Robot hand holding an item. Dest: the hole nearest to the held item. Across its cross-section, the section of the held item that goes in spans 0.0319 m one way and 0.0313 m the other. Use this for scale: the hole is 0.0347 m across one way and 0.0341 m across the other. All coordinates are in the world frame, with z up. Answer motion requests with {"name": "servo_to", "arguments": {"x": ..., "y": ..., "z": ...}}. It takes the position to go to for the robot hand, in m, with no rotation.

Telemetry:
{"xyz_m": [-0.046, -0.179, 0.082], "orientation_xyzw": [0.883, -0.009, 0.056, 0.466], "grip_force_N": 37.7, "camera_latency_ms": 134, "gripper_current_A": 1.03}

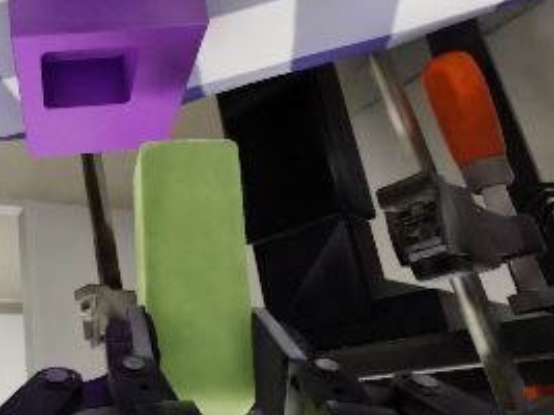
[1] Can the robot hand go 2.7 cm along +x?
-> {"name": "servo_to", "arguments": {"x": -0.019, "y": -0.179, "z": 0.082}}
